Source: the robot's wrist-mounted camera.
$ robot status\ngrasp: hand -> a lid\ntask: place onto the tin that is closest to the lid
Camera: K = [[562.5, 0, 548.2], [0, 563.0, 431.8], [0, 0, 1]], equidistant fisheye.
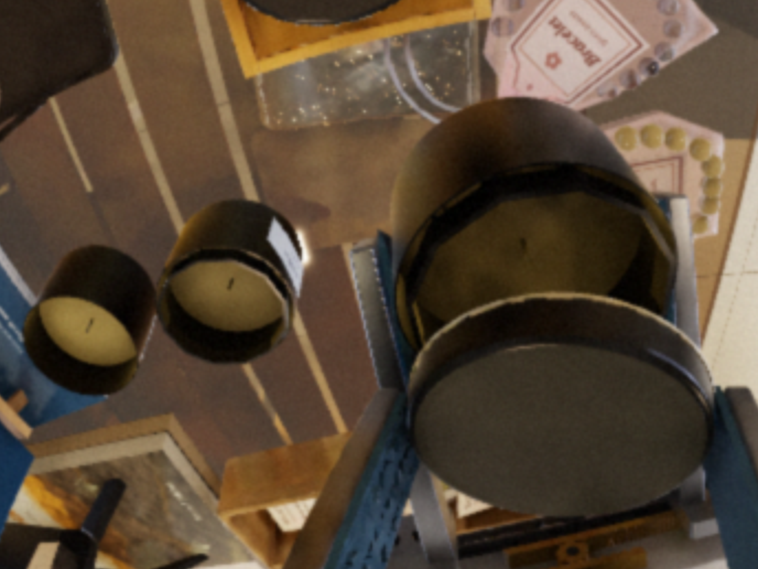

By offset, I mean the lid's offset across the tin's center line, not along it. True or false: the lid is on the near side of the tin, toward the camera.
False

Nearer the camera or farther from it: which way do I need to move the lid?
Nearer the camera.

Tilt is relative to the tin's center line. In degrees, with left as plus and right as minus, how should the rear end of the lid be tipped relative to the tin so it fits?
-15°

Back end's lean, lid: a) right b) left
b
